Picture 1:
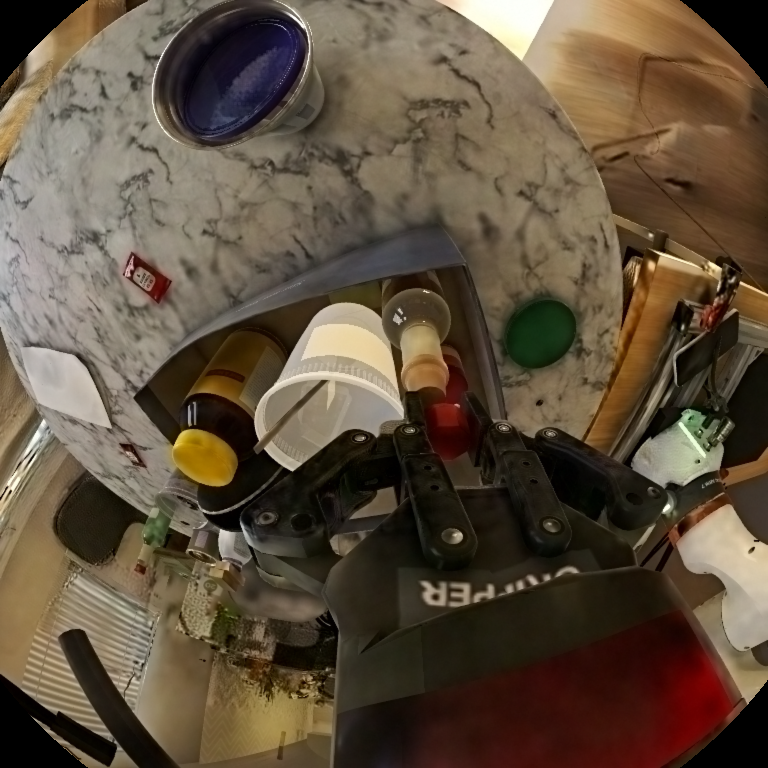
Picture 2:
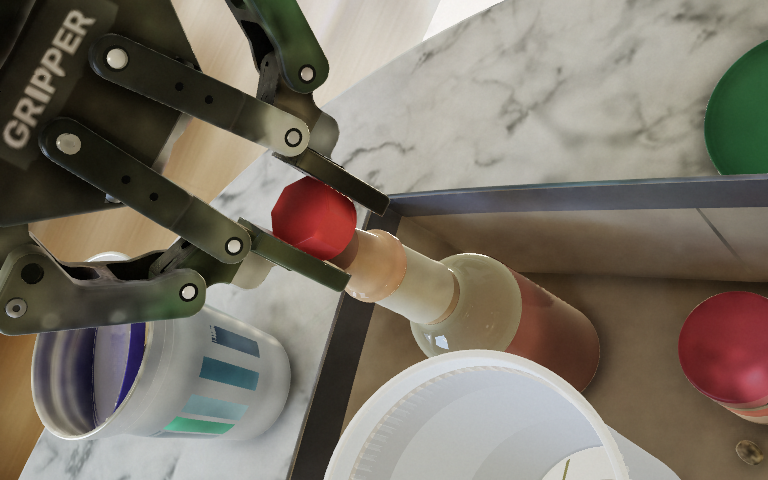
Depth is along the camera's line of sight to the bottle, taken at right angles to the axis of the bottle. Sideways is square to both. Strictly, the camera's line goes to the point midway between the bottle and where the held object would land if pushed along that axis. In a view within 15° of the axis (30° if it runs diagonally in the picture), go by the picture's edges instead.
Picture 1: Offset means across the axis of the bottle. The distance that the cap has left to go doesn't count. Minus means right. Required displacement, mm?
4 mm

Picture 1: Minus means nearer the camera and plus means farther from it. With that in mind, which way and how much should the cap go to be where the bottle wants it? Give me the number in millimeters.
-4 mm

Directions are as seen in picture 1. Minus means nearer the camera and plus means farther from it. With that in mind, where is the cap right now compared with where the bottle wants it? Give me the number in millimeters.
+4 mm
